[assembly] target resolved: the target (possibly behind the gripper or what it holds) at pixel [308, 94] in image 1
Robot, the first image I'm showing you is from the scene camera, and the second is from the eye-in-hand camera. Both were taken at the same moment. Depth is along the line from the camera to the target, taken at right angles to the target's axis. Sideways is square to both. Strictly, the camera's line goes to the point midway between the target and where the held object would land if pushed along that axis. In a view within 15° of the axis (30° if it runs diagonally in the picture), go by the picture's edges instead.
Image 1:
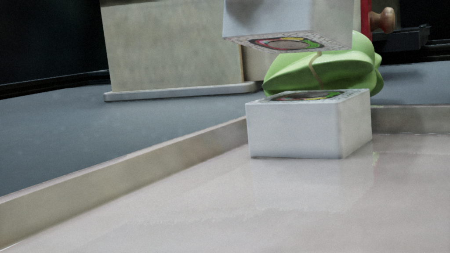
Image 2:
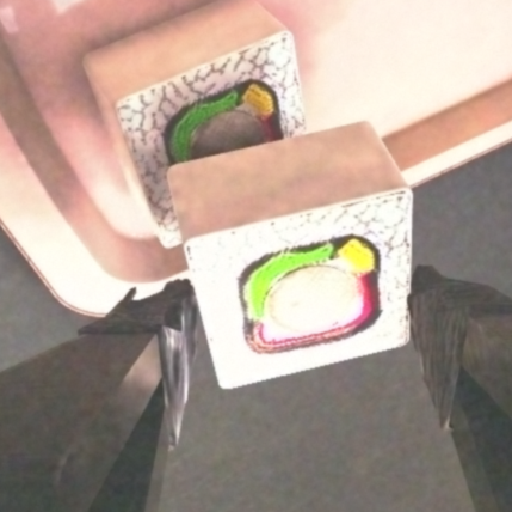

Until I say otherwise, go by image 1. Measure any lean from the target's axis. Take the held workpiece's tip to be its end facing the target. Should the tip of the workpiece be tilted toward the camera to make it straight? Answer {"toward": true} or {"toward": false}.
{"toward": false}

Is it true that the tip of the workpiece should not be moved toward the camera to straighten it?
Yes

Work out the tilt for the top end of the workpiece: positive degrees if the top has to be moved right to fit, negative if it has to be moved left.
-7°

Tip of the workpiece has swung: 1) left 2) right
1

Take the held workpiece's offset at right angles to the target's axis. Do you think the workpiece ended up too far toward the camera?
No

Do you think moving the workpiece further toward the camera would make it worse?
No

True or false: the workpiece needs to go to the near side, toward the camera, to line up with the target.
True

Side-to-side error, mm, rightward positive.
-6.4 mm

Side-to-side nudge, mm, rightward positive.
6.4 mm
